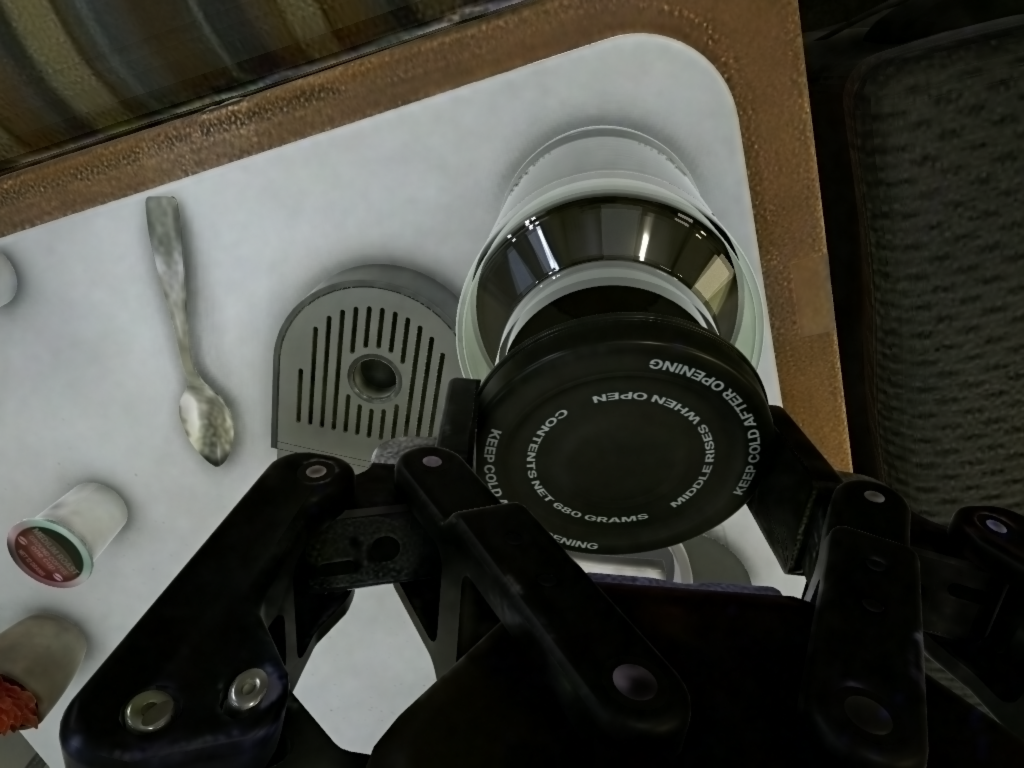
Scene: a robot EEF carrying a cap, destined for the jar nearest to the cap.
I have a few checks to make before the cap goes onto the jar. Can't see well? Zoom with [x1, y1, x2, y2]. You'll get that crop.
[330, 90, 850, 610]
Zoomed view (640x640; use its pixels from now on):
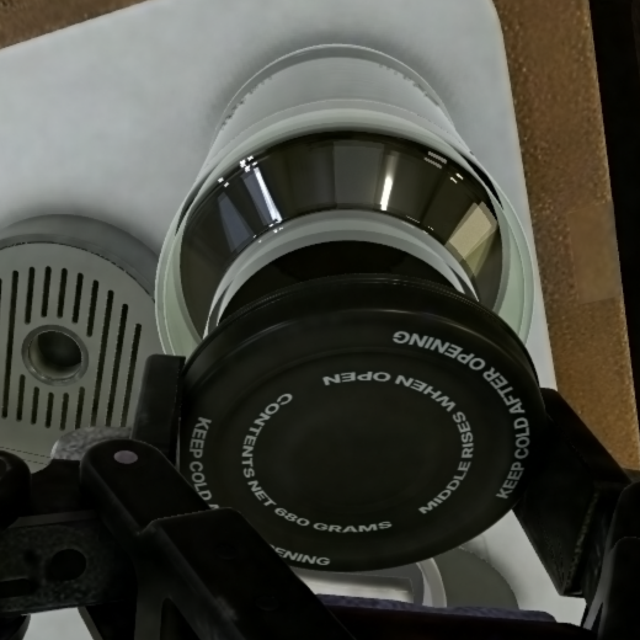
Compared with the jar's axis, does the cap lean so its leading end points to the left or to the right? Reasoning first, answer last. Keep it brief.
Leading end at (351, 422)
10 mm back along its center line: (356, 462)
If it were straight, that would be at (353, 451)
The difference has a component of 2.6 px to the right
At about 5.73 px/mm, that's 2.6 / 5.73 = 0.5 mm
Its back end leans asin(0.5 / 10) = 3° that way, so its leading end points to the left
Answer: Left
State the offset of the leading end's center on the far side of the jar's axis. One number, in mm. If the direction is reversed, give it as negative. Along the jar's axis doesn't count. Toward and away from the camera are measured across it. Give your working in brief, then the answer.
Leading end at (351, 422), jar at (344, 369)
Gap along the axis ≈ 21.5 mm
Pushed straight on, it lands at (347, 371)
Its miss has a component of 1.7 px further from the camera
Scale that way ≈ 4.3 px/mm
Offset = 1.7 / 4.3 = 0.4 mm
Answer: 0.4
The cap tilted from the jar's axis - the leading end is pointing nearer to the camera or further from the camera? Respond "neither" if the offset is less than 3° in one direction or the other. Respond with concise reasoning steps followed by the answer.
Leading end at (351, 422)
10 mm back along its center line: (356, 462)
If it were straight, that would be at (353, 451)
The difference has a component of 11.9 px further from the camera
At about 4.83 px/mm, that's 11.9 / 4.83 = 2.5 mm
Its back end leans asin(2.5 / 10) = 14° that way, so its leading end points nearer to the camera
Answer: Nearer
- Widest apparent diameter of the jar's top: 291 px
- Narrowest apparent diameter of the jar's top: 258 px
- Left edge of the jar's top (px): (200, 379)
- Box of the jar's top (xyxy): [202, 231, 492, 489]
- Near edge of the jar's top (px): (334, 229)
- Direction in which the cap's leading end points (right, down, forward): [0.02, -0.64, 0.77]
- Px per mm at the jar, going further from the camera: 4.3
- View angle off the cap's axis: 44°
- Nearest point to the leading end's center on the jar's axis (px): (347, 421)
